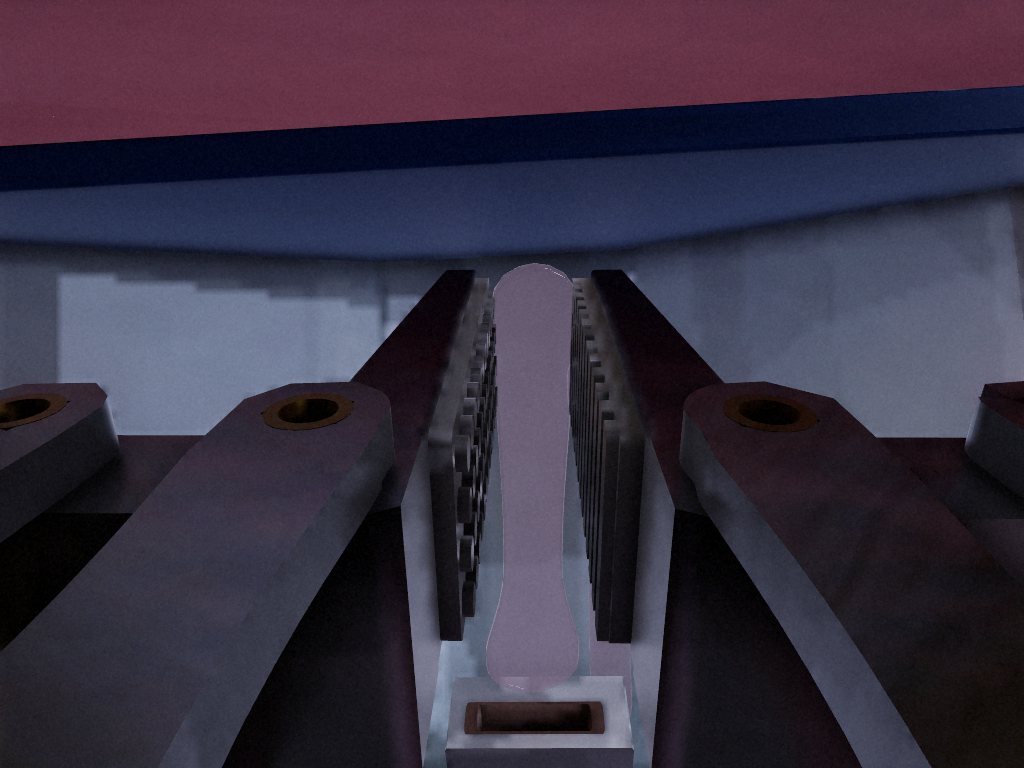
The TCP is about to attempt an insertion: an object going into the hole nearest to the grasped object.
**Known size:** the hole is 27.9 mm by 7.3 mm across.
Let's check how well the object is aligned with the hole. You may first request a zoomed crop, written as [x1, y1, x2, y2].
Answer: [360, 288, 840, 768]
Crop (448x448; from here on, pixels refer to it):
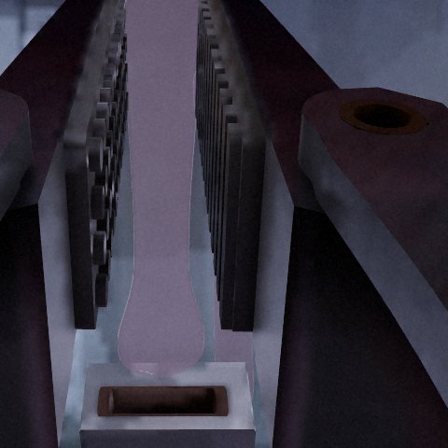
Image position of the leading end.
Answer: (160, 375)
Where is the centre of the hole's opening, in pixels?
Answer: (162, 400)
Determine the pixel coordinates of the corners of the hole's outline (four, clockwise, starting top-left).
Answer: (110, 389), (214, 388), (217, 413), (108, 413)
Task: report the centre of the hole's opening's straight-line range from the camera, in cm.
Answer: 18.9 cm
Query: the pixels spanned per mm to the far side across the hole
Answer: 3.4
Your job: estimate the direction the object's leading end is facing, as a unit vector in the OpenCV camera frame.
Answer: [0.02, 0.77, 0.63]
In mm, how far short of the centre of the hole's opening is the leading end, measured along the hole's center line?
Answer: 0.6 mm
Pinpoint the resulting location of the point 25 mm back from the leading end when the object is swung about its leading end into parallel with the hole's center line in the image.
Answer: (158, 307)
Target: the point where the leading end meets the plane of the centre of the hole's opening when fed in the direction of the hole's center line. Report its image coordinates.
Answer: (160, 376)
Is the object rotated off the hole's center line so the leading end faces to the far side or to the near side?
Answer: far side
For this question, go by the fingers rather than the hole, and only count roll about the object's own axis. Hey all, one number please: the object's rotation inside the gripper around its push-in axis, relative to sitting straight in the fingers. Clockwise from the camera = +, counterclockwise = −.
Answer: -4°
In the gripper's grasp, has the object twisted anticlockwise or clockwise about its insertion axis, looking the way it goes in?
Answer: Anticlockwise
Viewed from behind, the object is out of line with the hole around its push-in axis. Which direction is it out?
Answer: Counterclockwise
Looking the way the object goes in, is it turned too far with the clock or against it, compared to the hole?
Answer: Against it
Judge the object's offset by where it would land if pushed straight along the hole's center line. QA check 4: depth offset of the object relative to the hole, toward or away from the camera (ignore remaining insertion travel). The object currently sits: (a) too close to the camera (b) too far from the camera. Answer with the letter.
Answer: b
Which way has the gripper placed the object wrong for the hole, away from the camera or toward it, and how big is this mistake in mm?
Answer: Away from the camera, 7.5 mm.
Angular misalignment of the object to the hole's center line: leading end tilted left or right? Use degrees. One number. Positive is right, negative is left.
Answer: -1
